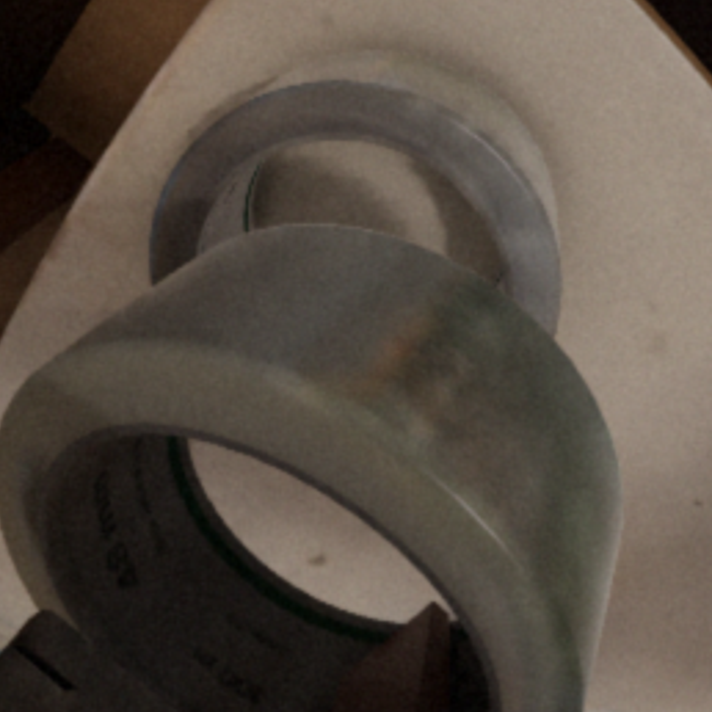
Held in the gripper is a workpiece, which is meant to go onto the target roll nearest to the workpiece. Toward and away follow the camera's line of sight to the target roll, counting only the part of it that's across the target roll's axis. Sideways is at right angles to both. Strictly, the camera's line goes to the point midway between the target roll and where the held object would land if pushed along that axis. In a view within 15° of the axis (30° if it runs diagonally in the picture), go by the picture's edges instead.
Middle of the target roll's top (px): (344, 295)
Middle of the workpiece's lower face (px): (354, 481)
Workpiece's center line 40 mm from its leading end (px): (261, 621)
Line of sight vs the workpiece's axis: 44°
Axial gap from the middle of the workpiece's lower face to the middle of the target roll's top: 48.7 mm
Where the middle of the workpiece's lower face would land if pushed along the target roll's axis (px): (390, 355)
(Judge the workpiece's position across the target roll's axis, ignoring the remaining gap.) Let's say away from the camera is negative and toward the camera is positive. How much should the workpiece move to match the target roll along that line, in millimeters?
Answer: +11.5 mm
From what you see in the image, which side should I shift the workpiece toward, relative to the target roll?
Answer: The left
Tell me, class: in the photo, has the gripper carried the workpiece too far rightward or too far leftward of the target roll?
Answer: It has carried it too far rightward.
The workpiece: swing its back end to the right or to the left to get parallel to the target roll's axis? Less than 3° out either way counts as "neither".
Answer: Right
